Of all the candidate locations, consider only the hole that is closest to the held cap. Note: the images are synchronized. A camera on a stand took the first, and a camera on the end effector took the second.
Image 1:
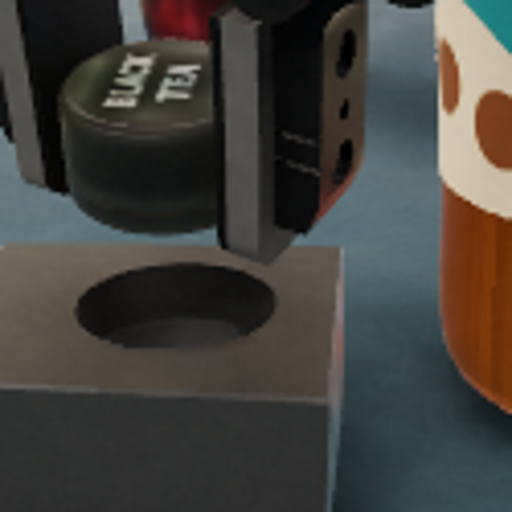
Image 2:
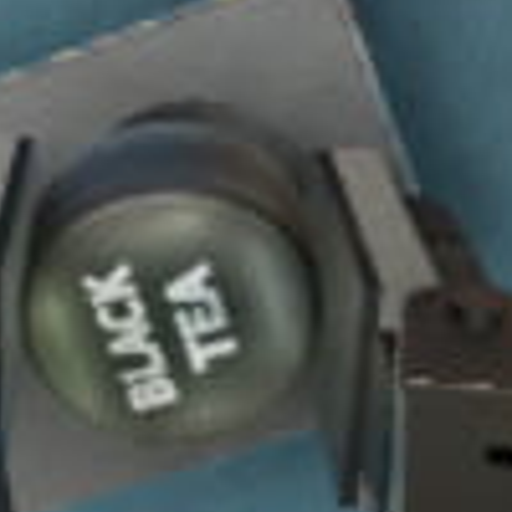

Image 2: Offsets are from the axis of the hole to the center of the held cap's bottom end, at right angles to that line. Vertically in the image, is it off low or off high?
High

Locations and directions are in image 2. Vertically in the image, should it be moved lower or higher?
Lower

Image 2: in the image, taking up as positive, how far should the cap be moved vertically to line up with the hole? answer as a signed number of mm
-1.7 mm

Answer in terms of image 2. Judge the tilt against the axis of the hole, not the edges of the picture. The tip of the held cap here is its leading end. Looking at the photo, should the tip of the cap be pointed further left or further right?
It should be pointed further right.

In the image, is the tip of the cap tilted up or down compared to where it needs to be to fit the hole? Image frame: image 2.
up

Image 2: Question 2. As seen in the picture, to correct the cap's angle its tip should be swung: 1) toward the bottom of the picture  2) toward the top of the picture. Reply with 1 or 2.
1
